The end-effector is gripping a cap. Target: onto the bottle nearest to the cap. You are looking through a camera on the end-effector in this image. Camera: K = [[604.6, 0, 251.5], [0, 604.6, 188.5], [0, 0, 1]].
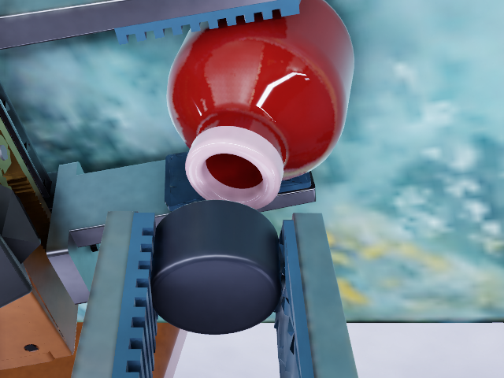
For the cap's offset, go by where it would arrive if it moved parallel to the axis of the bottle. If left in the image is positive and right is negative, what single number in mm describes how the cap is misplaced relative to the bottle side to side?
-1.2 mm
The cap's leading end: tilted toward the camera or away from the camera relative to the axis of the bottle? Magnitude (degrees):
Away, 7 deg
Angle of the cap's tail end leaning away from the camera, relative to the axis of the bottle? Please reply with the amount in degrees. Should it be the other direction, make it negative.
-7
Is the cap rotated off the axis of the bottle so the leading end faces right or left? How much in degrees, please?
Left, 13 deg
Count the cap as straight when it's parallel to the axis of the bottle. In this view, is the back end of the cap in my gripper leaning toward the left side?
No
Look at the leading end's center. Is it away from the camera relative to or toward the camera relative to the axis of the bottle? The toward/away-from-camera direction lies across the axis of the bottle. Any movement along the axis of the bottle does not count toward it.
Away
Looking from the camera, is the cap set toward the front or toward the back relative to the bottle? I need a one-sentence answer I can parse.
It is set toward the back.
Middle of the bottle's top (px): (230, 179)
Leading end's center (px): (215, 244)
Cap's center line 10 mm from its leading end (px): (215, 282)
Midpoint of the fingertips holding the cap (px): (215, 253)
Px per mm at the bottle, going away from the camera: 3.0
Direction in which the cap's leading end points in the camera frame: [-0.04, -0.68, 0.73]
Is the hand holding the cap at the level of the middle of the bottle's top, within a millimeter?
No
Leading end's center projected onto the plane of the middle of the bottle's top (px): (234, 185)
